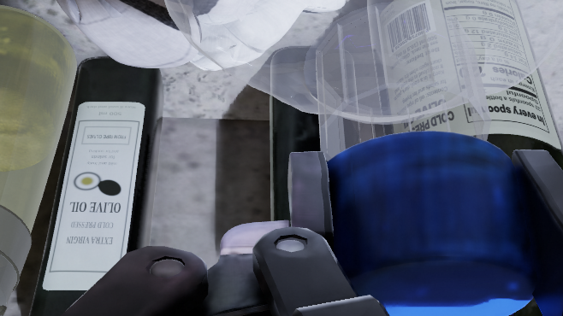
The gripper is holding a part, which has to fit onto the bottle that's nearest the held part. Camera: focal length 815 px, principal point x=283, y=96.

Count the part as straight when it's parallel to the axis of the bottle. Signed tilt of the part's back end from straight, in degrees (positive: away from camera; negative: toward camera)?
+7°
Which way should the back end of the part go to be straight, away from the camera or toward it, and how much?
Toward the camera, 7 degrees.
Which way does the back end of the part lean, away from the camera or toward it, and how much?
Away from the camera, 7 degrees.
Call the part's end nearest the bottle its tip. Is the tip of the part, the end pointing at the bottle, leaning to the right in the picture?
Yes
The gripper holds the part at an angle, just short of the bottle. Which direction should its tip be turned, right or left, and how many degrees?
Left, 2 degrees
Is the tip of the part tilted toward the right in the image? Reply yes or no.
yes
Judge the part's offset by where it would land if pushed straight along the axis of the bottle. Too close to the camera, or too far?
Too far.
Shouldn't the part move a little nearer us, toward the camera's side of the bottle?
Yes
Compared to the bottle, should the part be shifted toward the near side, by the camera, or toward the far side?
Toward the near side, 5.4 mm.
